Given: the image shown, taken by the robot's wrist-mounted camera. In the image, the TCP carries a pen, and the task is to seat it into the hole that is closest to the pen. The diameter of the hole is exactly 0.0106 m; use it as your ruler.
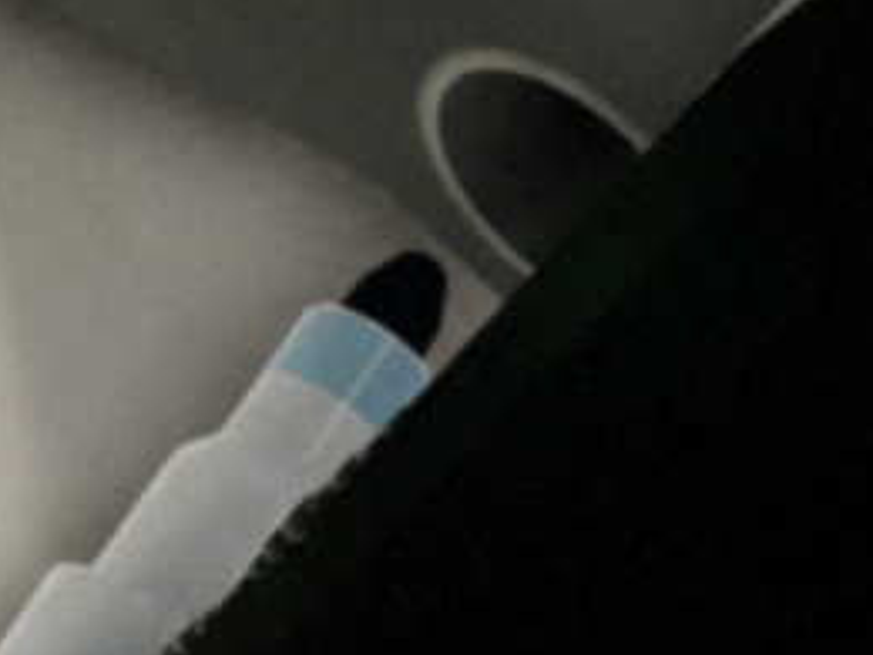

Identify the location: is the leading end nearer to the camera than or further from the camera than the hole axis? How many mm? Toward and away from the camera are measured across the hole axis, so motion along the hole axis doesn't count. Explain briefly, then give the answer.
Leading end at (429, 261), hole at (562, 194)
Gap along the axis ≈ 3.6 mm
Pushed straight in, it lands at (494, 193)
Its miss has a component of 46.0 px further from the camera
Scale that way ≈ 14.42 px/mm
Offset = 46.0 / 14.42 = 3.2 mm
Final answer: further, 3.2 mm

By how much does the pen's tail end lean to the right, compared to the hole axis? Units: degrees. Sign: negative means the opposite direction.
+9

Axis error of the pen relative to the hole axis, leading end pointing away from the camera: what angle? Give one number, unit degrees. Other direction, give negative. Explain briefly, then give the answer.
If it were straight, the pen would be seen about 64° from end-on
It's seen about 69° from end-on
Its tail end leans 69 - 64 = 5° further from the camera, so its leading end points nearer to the camera
Final answer: -5

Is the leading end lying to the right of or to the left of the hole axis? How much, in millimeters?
left, 1.7 mm

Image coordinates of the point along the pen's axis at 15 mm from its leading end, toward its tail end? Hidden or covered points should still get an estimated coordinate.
(189, 614)

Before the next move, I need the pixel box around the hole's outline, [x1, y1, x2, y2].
[437, 69, 695, 313]

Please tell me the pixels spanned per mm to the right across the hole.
29.9

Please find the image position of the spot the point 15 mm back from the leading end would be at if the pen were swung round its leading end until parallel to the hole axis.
(139, 561)
